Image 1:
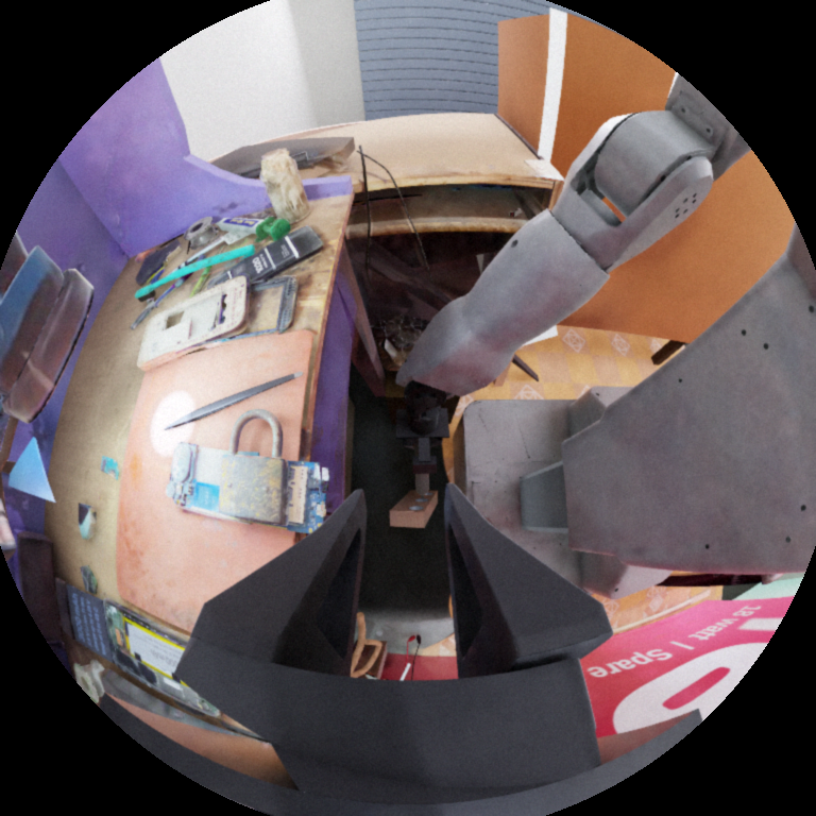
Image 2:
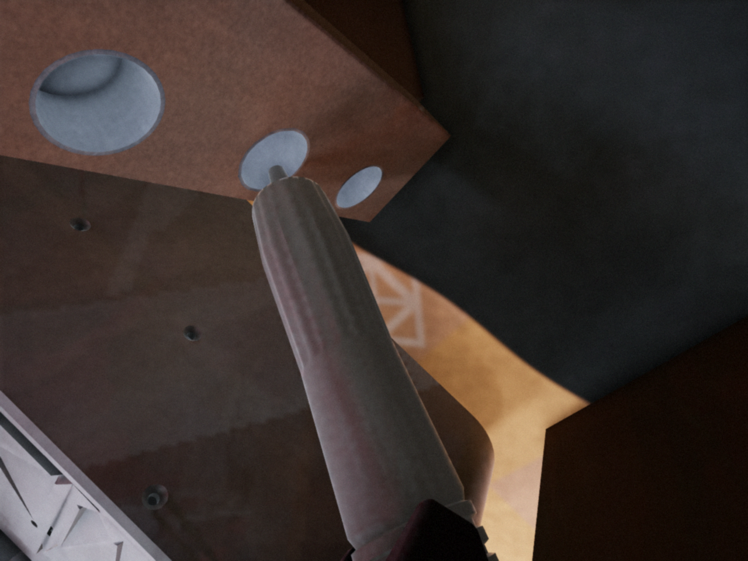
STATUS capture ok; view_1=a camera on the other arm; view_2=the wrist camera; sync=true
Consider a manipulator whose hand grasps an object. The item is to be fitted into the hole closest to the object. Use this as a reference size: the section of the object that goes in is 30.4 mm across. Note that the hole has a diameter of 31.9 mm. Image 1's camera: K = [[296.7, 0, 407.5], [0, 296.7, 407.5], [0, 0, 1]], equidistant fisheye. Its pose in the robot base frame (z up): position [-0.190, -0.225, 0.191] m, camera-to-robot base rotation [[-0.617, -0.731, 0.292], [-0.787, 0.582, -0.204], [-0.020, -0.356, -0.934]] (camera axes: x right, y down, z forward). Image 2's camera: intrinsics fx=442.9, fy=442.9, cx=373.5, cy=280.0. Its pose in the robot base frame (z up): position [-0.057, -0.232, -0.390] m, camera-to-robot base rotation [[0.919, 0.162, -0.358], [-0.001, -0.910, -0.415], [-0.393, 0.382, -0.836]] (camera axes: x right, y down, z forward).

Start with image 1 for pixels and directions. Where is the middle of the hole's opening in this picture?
[422, 500]

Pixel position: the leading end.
[422, 498]

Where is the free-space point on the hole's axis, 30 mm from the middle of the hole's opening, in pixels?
[421, 488]

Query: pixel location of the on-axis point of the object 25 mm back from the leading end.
[422, 489]

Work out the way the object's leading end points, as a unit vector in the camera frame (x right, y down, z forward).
[0.04, 0.96, 0.27]

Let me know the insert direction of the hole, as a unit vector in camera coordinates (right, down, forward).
[0.02, 1.00, -0.07]

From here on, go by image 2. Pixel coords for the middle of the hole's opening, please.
[275, 161]

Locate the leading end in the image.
[276, 172]

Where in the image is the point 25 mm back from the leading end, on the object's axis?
[292, 212]

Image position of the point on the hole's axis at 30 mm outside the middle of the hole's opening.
[314, 211]

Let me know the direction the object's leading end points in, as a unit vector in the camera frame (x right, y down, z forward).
[-0.36, -0.77, 0.53]

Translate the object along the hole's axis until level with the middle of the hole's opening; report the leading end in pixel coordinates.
[270, 163]

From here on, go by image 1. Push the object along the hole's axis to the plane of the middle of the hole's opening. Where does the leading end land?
[422, 500]

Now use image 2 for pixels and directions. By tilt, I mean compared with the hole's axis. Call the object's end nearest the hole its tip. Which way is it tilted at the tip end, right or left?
right

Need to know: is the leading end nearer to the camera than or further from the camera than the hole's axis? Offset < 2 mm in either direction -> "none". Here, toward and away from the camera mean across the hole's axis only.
none

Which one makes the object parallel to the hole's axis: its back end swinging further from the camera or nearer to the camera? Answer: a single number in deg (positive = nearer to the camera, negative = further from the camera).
-16

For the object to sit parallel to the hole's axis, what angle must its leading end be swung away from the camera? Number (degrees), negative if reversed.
-16

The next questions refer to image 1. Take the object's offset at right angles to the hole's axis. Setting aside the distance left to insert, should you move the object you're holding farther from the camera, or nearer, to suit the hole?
Farther

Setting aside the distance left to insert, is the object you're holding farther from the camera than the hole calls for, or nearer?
Nearer
